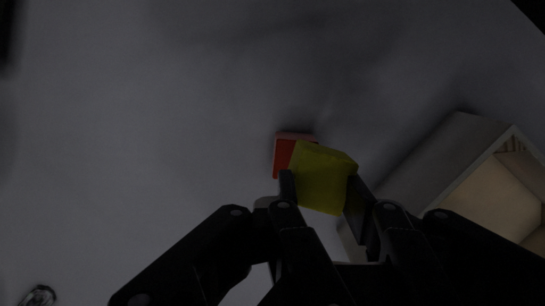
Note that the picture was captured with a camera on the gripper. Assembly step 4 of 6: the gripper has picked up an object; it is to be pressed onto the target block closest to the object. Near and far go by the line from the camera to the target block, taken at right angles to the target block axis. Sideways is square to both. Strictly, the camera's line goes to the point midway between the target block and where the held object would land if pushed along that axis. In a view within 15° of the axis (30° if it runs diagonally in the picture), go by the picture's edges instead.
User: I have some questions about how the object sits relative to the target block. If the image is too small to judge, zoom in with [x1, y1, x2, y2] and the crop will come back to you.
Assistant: [230, 100, 360, 230]
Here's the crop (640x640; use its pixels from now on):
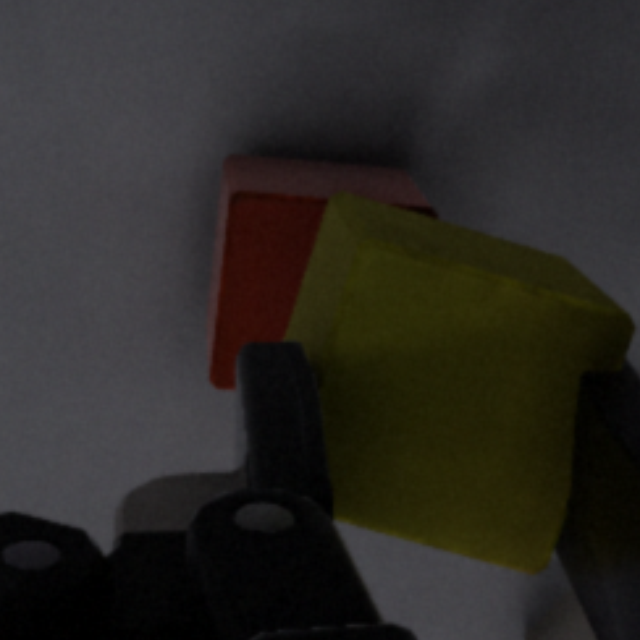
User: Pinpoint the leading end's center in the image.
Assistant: (412,339)
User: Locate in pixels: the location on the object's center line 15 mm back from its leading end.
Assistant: (434,376)
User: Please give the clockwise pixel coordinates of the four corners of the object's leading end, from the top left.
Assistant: (332,186), (573,258), (489,484), (255,418)
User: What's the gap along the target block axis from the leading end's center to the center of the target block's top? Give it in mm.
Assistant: 31.2 mm
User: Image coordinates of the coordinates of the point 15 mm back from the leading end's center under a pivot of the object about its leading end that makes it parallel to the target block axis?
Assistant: (432,380)
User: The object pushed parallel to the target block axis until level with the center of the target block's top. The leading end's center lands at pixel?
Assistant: (380,272)
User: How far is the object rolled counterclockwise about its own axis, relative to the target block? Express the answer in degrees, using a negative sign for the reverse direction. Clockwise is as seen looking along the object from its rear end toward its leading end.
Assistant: -12
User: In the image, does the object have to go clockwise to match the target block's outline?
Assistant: No.
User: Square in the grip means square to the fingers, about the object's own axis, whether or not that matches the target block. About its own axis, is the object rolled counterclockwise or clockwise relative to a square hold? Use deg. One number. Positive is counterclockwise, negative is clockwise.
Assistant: -15
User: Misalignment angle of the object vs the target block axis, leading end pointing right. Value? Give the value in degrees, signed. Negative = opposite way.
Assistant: -1
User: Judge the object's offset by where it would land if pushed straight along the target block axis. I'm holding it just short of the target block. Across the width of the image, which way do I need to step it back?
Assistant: To the left.
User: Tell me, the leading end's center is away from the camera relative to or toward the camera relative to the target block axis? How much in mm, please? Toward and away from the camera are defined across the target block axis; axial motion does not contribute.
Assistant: toward, 0.8 mm
